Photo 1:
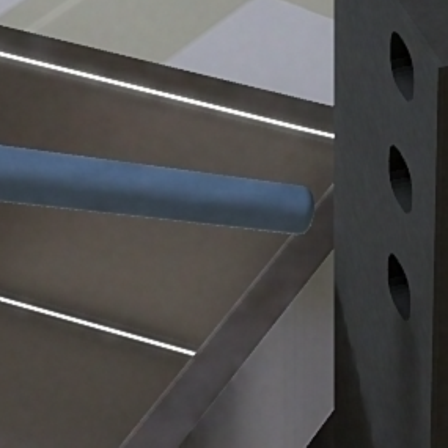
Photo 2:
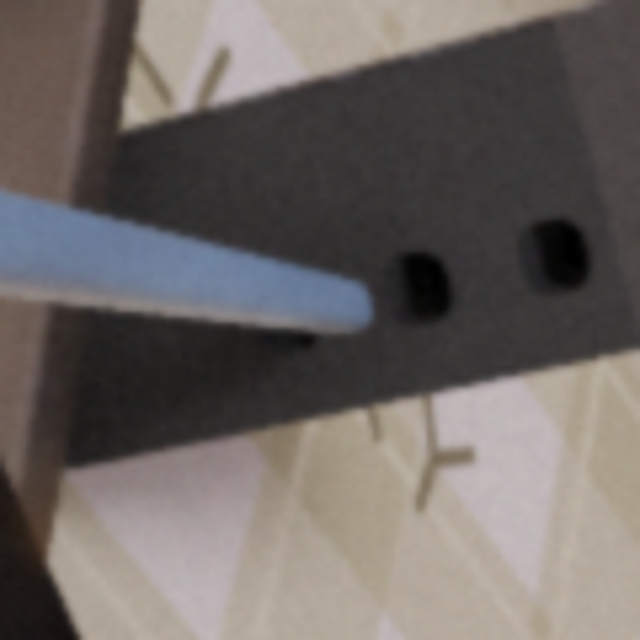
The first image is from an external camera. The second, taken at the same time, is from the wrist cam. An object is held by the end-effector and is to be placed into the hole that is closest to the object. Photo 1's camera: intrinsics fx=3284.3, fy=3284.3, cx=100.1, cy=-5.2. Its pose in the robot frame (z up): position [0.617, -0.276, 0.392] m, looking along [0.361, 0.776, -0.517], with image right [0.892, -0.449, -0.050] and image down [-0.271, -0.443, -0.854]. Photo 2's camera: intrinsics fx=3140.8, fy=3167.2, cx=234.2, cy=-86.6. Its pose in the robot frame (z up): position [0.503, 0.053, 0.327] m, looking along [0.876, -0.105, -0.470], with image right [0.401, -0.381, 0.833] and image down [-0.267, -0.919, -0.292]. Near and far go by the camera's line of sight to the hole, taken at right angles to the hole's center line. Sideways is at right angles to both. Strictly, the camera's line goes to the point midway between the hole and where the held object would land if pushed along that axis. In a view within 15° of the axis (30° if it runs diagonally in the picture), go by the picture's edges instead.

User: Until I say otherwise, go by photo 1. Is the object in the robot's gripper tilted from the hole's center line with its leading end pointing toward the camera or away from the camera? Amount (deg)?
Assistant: 0 deg
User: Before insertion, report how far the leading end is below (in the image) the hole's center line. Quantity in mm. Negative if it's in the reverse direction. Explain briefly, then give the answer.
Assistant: Leading end at (311, 211), hole at (400, 179)
Gap along the axis ≈ 10.1 mm
Pushed straight in, it lands at (397, 193)
Its miss has a component of 12.6 px down in the image
Scale that way ≈ 9.1 px/mm
Offset = 12.6 / 9.1 = 1.4 mm
=> +1.4
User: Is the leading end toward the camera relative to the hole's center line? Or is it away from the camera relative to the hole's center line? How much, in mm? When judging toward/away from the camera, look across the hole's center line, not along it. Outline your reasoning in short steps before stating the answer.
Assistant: Photo 1: leading end at (311, 211), hole at (400, 179)
Photo 2: leading end at (349, 307), hole at (416, 288)
Let g be the gap along the axis, d the offset away from photo 1's camera, and s the offset downward in photo 1
s ≈ 1.4 mm
In photo 1 it looks 10.3 mm out along the axis: 0.96 g + 0.29 d = 10.3
In photo 2 it looks -1.2 mm across the axis (down is positive): -0.89 d + 0.45 s = -1.2
Solving: g = 10.1 mm, d = 2.1 mm
=> away, 2.1 mm
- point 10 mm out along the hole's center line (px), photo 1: (314, 197)
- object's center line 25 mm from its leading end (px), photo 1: (89, 184)
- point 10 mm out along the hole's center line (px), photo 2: (373, 309)
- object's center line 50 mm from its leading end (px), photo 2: (193, 279)
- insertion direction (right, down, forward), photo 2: [0.46, -0.10, 0.88]
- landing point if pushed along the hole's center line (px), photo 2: (393, 286)
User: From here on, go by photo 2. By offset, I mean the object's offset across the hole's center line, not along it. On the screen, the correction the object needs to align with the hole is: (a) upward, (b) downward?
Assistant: (b) downward
